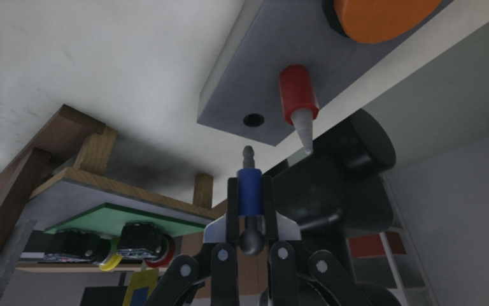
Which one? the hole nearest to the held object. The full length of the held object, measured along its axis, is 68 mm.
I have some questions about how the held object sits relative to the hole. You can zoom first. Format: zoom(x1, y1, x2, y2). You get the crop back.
zoom(190, 90, 300, 200)
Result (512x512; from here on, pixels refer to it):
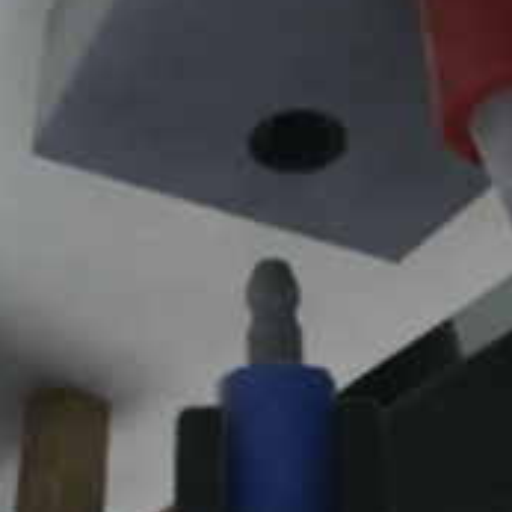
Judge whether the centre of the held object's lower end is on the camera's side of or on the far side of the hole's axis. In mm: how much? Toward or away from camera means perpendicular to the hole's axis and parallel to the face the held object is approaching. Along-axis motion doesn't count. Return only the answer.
Far side, 6 mm
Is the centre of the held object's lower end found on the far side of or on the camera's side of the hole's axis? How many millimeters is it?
Far side, 6 mm
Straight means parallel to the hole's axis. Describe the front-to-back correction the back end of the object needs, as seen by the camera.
Leaning toward the camera
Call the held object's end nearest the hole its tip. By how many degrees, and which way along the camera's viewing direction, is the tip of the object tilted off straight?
8.3° toward the camera
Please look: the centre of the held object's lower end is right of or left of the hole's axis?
Left
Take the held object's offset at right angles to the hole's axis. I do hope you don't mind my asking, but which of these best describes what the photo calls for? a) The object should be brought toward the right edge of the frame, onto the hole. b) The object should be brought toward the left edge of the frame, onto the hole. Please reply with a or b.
a
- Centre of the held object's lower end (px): (271, 264)
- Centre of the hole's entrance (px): (297, 142)
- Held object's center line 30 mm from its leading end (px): (279, 465)
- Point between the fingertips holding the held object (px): (278, 428)
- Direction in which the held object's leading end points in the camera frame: [-0.03, -0.92, 0.39]
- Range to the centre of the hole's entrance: 15.1 cm
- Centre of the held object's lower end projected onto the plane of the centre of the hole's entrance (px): (267, 167)
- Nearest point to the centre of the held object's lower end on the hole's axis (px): (303, 241)
